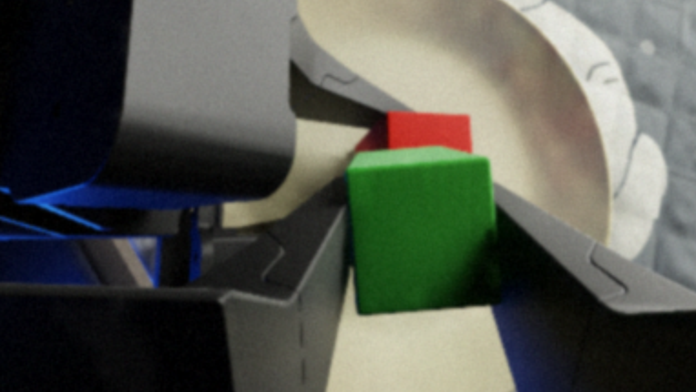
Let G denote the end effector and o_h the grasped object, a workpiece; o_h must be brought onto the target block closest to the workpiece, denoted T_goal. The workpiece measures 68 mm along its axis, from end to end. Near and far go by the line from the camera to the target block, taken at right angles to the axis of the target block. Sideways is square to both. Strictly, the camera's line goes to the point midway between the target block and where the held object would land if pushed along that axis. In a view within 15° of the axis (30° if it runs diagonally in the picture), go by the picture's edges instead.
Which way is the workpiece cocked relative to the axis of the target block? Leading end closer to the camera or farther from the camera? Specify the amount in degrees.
17.1° farther
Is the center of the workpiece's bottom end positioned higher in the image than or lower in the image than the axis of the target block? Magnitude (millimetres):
6.5 mm lower
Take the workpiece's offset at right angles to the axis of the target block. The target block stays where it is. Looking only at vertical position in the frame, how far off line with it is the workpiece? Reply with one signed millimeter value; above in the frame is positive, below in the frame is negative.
-6.5 mm
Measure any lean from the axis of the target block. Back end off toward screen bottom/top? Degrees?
Toward screen bottom, 6.9°
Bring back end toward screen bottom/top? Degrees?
Toward screen top, 6.9°
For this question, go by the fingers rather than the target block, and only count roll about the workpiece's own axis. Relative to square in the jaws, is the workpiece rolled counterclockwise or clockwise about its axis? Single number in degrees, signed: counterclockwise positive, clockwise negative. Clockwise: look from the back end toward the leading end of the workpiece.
6.3
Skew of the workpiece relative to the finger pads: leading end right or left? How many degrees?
0.1° left
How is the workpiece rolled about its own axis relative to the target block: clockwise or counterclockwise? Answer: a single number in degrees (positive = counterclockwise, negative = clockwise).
5.2
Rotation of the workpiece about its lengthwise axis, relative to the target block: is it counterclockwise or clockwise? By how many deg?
5.2° counterclockwise
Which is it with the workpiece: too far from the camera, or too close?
Too close to the camera, 17.6 mm.
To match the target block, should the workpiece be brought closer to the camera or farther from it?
Farther
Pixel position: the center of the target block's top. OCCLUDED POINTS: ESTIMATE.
(431, 155)
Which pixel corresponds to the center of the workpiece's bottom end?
(401, 191)
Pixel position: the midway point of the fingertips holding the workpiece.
(407, 199)
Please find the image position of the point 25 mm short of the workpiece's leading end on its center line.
(407, 203)
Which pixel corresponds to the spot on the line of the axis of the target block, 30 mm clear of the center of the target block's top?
(465, 137)
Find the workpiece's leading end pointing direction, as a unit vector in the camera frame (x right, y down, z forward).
[0.02, -0.02, 1.00]
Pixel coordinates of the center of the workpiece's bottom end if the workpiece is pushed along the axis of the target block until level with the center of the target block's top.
(396, 193)
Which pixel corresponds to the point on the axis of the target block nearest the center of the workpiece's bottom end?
(437, 152)
